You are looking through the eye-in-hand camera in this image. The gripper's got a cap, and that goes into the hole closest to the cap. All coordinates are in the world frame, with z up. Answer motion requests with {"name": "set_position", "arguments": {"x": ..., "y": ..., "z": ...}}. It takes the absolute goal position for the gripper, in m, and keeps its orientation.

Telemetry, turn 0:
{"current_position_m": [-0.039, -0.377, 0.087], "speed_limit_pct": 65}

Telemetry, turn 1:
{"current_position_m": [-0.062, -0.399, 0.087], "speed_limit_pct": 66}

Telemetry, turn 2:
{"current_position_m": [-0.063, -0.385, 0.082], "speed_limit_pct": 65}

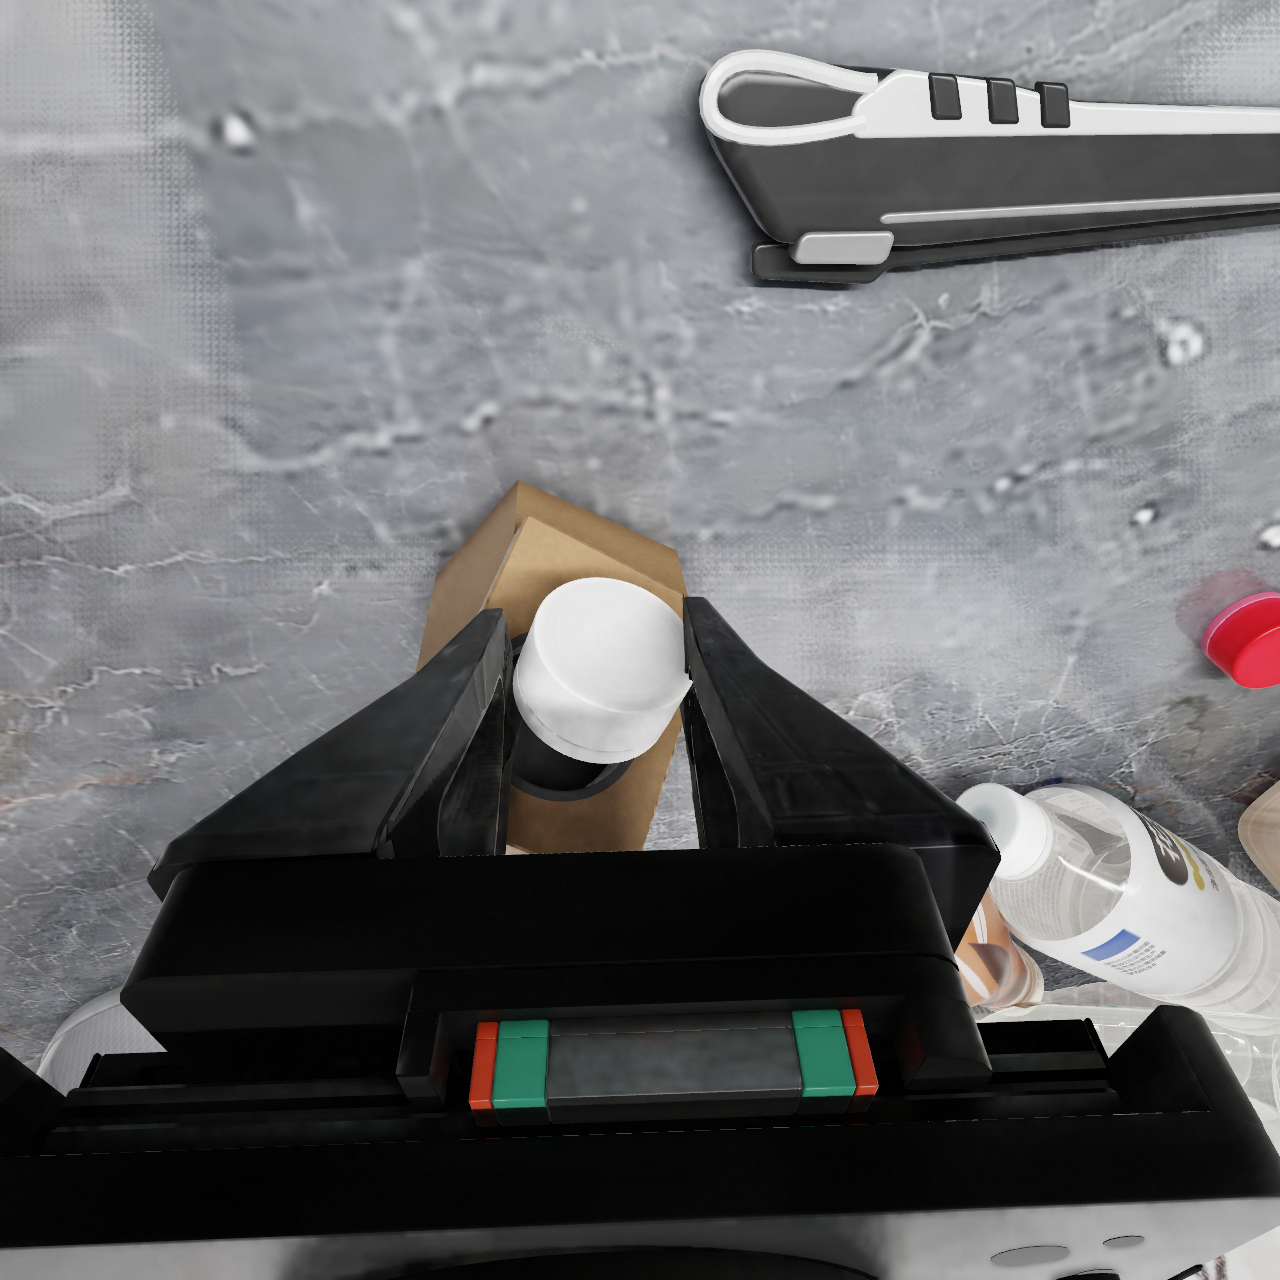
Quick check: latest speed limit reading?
65%
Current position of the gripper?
[-0.063, -0.385, 0.082]
